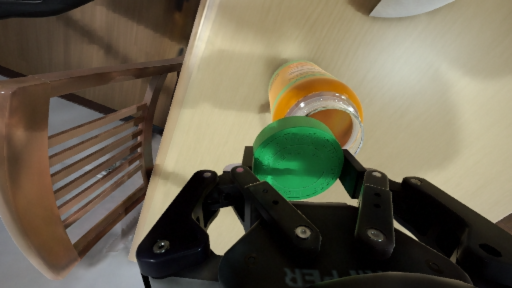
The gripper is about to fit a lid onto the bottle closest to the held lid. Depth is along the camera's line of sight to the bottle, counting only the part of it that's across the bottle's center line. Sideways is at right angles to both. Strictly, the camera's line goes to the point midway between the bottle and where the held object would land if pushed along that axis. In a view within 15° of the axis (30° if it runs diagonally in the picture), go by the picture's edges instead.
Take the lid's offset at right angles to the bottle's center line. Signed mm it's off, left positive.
29 mm

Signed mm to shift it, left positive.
-29 mm

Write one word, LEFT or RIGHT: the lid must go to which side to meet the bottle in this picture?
RIGHT

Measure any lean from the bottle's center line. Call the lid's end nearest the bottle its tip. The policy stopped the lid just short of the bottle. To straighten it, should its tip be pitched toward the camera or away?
Its tip should be pitched away from the camera.

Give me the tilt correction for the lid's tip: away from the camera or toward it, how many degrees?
Away from the camera, 2.7°

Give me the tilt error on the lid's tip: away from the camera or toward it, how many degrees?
Toward the camera, 2.7°
